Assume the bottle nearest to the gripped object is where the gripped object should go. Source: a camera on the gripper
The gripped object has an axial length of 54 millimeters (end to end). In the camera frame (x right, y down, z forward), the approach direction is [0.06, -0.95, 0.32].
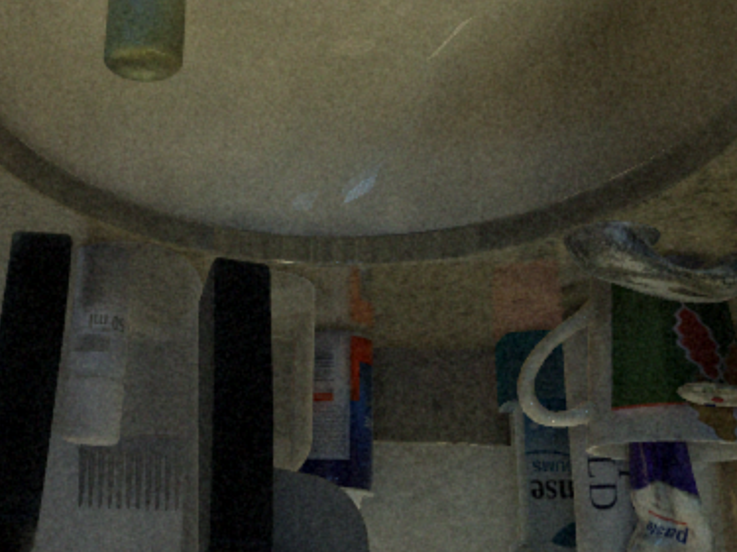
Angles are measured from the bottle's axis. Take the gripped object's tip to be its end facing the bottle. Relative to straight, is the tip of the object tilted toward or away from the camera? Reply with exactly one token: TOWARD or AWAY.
AWAY
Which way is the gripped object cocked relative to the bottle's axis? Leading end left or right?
left
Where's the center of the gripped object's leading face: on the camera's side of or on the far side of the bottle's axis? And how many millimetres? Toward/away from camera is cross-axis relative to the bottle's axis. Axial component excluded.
camera's side, 3 mm
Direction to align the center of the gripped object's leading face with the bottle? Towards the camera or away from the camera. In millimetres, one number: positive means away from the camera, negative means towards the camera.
3
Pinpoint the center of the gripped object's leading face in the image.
[124, 288]
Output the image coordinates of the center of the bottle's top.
[142, 67]
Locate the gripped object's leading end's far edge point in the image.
[122, 332]
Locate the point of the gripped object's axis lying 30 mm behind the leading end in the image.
[117, 486]
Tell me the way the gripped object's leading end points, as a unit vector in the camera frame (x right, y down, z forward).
[0.00, -0.77, 0.64]
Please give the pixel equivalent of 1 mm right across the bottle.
6.6
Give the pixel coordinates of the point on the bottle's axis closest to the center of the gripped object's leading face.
[125, 293]
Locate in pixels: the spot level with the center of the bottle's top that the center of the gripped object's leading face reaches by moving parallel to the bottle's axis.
[142, 58]
